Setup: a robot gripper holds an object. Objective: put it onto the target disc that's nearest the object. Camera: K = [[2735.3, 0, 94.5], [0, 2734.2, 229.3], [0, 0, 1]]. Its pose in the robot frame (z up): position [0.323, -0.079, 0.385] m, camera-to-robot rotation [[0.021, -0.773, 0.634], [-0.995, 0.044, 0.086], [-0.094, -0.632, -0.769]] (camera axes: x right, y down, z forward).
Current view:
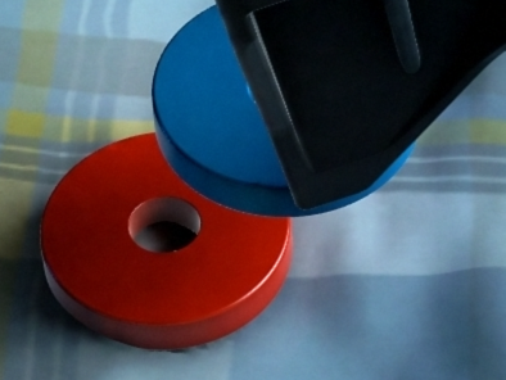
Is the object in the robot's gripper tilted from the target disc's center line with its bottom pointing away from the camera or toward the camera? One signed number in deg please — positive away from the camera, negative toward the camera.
1
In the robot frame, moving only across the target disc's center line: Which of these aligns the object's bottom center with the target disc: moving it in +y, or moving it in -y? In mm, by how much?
+y, 23.0 mm
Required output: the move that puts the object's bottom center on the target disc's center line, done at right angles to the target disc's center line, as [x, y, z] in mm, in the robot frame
[1.7, 23.0, 0.0]
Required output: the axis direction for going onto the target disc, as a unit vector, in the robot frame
[0.00, 0.00, -1.00]
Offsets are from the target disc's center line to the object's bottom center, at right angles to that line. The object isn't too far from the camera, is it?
No, it isn't.
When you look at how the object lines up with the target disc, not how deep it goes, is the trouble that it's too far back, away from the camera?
No
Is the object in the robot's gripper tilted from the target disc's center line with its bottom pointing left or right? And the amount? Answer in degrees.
left, 1 deg
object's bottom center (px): [287, 115]
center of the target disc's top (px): [164, 224]
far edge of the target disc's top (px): [157, 129]
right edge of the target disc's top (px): [291, 212]
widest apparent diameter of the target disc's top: 252 px
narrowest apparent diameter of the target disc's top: 194 px
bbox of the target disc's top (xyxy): [40, 128, 292, 324]
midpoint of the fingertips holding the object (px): [300, 87]
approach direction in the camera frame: [0.09, 0.63, 0.77]
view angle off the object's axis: 41 deg
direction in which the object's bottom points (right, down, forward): [0.08, 0.62, 0.78]
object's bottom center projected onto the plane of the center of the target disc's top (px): [293, 225]
